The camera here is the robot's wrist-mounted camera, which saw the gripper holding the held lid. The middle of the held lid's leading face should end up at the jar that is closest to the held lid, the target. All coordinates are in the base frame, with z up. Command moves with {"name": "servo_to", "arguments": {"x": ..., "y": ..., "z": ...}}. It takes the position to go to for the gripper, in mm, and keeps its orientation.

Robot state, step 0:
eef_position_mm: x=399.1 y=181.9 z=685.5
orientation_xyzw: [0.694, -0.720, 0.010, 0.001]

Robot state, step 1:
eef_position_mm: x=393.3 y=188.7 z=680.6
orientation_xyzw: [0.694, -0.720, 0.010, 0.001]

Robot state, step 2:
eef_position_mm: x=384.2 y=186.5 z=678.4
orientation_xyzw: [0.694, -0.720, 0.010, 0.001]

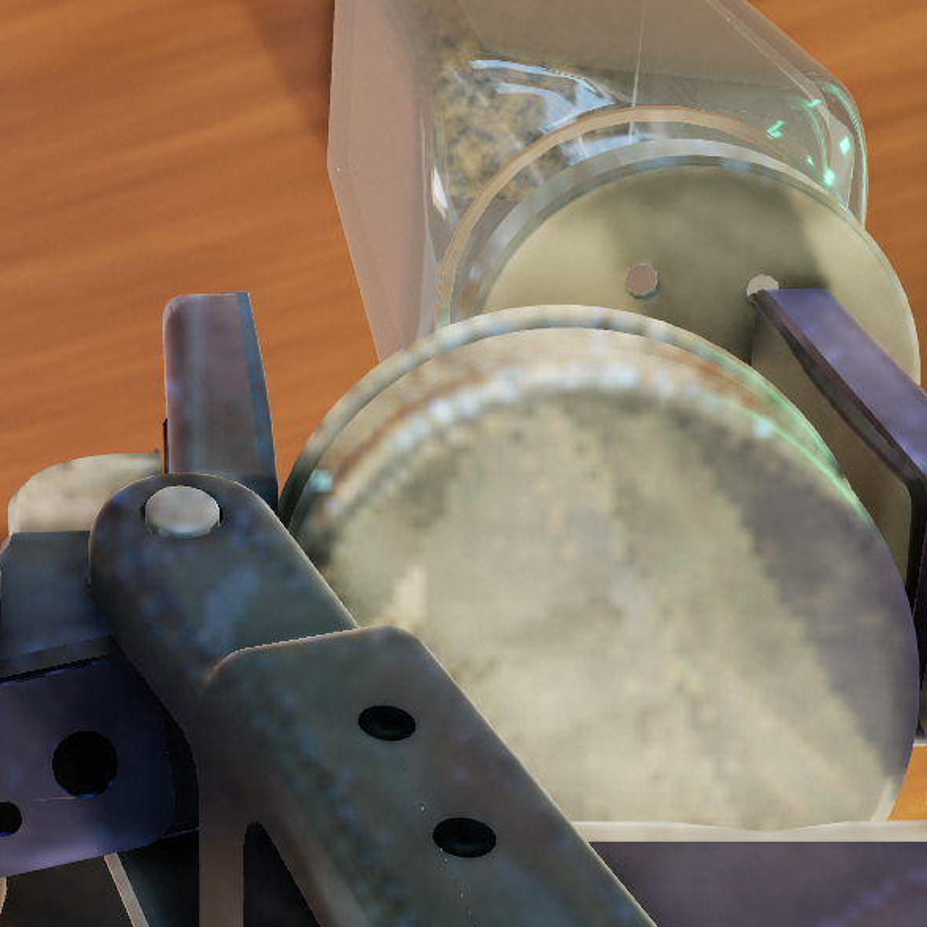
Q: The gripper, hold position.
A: {"name": "servo_to", "arguments": {"x": 384.2, "y": 186.5, "z": 678.4}}
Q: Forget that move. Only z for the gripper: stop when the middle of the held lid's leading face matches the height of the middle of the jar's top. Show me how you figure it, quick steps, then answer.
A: Now at x=384.2 y=186.5 z=678.4
Move by x=0.0 y=0.0 z=-28.4
x: 384.2 + 0.0 = 384.2
y: 186.5 + 0.0 = 186.5
z: 678.4 - 28.4 = 650.0
Answer: {"name": "servo_to", "arguments": {"x": 384.2, "y": 186.5, "z": 650.0}}
